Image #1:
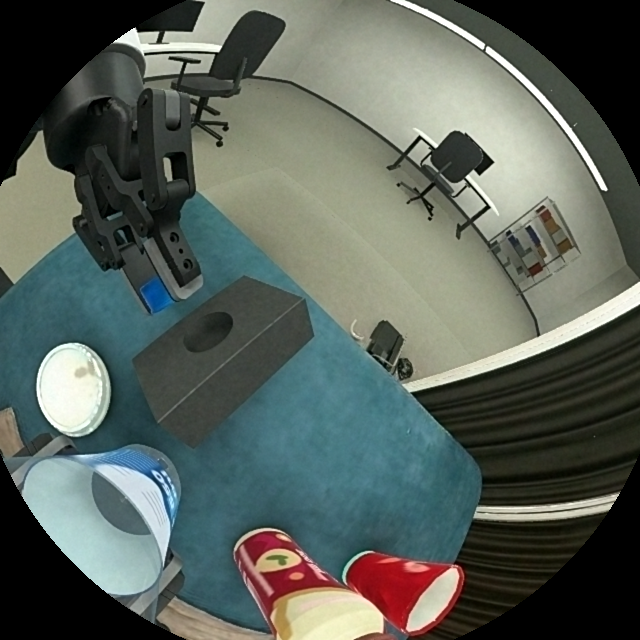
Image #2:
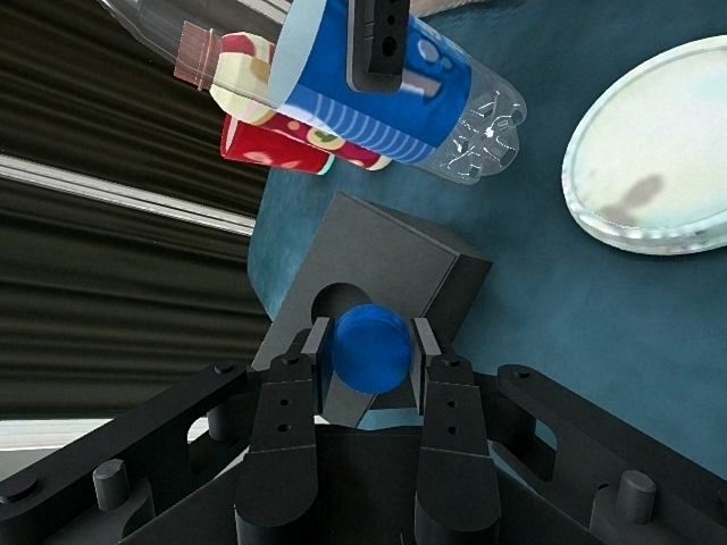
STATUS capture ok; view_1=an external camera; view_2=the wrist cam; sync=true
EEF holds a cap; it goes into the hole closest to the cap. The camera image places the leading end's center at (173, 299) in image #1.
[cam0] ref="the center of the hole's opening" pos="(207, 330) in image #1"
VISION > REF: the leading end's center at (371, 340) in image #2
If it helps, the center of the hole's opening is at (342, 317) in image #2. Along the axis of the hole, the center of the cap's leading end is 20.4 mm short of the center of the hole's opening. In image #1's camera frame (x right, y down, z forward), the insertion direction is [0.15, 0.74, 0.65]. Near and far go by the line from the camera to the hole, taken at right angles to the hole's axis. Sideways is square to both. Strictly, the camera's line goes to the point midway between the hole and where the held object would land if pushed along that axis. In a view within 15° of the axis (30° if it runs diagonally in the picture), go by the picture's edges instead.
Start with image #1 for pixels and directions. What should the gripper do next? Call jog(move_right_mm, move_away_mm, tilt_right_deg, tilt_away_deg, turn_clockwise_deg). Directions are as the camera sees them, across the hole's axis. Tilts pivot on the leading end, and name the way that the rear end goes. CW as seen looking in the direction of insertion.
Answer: jog(8.4, -19.2, 2, -18, 0)
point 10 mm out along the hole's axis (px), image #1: (200, 317)
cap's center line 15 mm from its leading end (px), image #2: (371, 356)
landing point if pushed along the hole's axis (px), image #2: (383, 329)
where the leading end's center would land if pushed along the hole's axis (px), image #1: (188, 324)
